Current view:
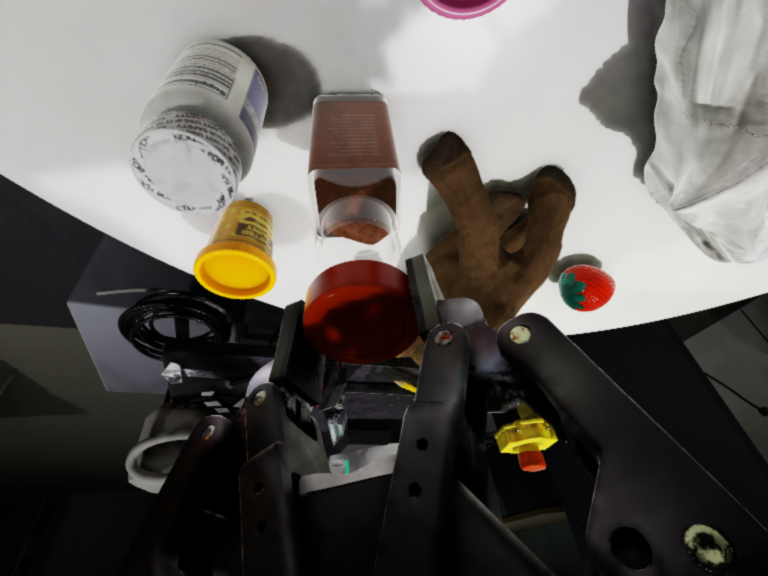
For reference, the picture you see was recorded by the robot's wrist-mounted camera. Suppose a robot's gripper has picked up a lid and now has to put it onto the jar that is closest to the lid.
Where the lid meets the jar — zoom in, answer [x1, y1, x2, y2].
[280, 150, 480, 350]
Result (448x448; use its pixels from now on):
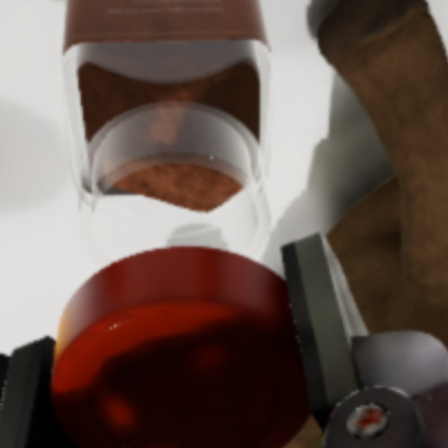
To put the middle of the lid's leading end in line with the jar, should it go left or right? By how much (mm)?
0 mm
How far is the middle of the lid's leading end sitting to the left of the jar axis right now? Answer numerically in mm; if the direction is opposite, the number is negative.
0
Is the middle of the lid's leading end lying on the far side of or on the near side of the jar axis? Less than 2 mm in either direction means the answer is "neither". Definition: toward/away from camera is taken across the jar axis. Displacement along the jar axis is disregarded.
neither
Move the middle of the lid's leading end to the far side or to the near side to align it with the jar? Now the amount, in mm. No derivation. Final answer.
0 mm
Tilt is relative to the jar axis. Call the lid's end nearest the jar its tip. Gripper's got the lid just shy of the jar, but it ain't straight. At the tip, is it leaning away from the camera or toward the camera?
Away
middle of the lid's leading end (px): [185, 344]
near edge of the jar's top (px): [170, 152]
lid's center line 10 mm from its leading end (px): [186, 386]
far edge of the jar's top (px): [179, 289]
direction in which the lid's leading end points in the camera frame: [-0.06, -0.67, 0.74]
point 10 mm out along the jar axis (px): [178, 265]
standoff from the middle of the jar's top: 29 mm
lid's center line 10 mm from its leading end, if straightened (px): [188, 392]
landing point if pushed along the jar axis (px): [177, 226]
